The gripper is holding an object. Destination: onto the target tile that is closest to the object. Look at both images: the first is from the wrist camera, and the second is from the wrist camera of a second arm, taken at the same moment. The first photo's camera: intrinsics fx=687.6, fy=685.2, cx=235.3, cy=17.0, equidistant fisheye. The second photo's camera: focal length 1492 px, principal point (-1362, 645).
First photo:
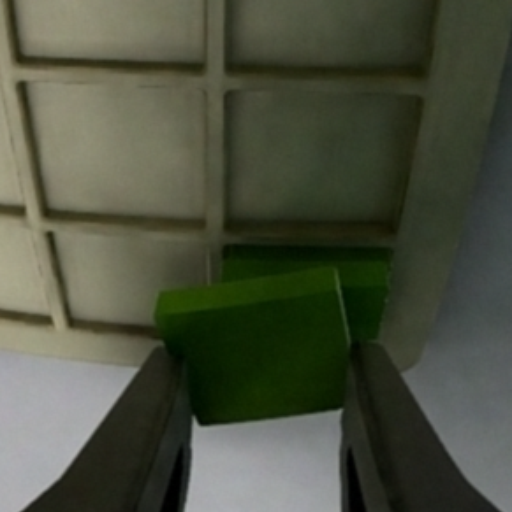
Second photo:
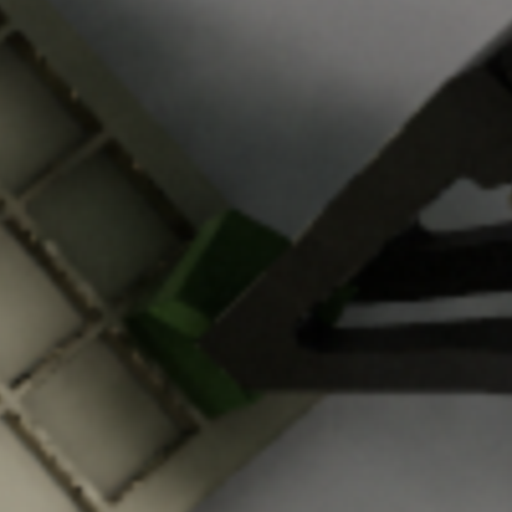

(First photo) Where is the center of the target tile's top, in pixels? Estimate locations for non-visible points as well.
(299, 336)
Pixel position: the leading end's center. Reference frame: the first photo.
(262, 341)
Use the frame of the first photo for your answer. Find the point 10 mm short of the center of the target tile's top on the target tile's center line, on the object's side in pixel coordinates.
(300, 388)
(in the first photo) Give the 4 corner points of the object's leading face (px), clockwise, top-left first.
(156, 290), (335, 264), (357, 381), (201, 402)
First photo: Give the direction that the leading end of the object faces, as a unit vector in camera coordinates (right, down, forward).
[0.04, -0.30, 0.95]
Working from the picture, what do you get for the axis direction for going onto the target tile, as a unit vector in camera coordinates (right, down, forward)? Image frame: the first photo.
[0.05, -0.44, 0.89]
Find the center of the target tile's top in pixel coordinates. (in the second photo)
(251, 318)
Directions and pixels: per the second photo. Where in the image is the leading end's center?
(240, 302)
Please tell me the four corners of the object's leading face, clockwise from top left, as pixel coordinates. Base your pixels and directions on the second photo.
(204, 221), (334, 293), (276, 387), (146, 312)
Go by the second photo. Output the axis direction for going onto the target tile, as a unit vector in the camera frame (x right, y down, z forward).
[-0.04, 0.15, 0.99]
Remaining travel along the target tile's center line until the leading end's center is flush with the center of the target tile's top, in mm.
5.3 mm
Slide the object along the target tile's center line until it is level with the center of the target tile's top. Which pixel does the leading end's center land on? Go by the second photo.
(210, 312)
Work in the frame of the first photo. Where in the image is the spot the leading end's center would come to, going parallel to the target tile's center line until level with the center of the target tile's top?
(263, 314)
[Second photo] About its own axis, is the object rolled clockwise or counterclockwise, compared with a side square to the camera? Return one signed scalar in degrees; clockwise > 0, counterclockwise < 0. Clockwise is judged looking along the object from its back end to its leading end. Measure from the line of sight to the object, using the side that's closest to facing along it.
-25
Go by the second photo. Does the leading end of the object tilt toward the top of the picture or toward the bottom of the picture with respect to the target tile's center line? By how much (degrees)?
Down, 8°
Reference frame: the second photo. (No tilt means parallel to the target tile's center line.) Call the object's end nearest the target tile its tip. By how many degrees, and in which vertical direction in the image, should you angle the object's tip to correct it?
8° up
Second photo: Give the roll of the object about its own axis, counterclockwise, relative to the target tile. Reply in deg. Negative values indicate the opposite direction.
13
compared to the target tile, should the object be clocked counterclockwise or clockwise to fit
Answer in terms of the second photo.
clockwise
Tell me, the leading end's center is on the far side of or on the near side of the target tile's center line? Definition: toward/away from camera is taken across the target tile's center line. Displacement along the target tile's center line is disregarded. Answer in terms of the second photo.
Near side
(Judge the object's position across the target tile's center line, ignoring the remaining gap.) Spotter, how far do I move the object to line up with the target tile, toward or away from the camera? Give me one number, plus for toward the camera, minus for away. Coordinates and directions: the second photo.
-7.4 mm
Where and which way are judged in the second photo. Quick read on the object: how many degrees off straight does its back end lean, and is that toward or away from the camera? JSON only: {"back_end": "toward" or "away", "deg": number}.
{"back_end": "toward", "deg": 2}
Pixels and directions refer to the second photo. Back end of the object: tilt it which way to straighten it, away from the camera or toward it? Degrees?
Away from the camera, 2°
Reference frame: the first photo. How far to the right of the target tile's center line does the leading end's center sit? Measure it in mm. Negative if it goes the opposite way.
-5.6
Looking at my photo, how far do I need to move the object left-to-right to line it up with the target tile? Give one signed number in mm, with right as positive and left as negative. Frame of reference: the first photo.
+5.6 mm
